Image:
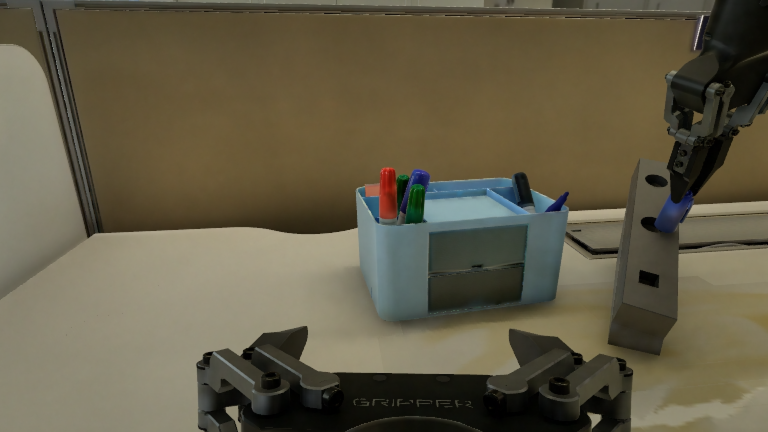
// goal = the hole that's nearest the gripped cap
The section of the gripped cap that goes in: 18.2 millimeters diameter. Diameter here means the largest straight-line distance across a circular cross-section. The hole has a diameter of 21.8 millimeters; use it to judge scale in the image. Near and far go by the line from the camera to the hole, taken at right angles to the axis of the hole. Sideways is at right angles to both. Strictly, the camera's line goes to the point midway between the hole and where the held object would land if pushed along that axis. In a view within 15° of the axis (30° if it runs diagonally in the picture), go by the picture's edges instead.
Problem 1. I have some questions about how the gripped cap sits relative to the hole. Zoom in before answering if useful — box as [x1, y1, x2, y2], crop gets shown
[620, 160, 720, 260]
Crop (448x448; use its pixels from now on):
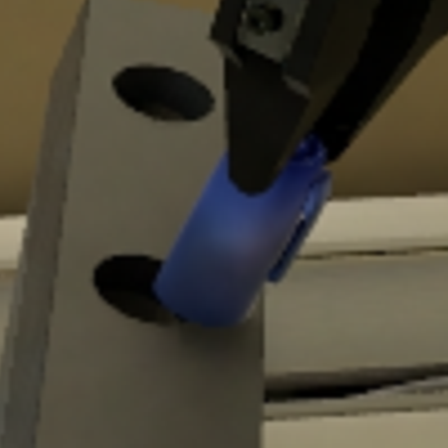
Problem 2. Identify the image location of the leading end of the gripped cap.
(200, 298)
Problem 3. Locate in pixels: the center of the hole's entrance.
(148, 289)
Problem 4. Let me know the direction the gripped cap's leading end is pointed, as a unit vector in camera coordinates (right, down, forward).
[0.05, 0.73, 0.68]
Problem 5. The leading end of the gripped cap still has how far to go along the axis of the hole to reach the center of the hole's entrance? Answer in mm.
2.5 mm
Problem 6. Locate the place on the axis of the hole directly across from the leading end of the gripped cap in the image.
(152, 280)
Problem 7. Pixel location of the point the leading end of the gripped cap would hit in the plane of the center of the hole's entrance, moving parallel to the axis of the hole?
(196, 307)
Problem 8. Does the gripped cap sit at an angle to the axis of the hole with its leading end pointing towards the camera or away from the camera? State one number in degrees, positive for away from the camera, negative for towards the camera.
-1
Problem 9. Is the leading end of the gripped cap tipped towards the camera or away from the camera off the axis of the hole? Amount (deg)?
1° towards
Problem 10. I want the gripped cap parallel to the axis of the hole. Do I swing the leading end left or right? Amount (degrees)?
0°
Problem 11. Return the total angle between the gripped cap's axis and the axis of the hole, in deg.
1
